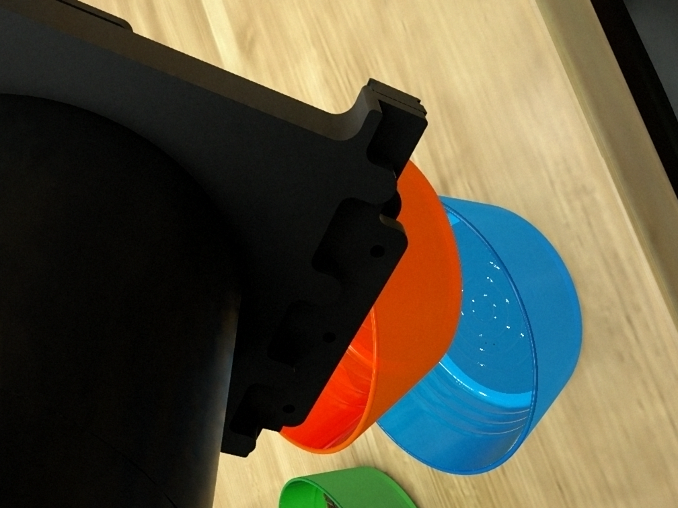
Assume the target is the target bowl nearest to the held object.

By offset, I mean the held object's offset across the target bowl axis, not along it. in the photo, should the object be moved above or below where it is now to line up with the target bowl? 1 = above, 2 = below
2
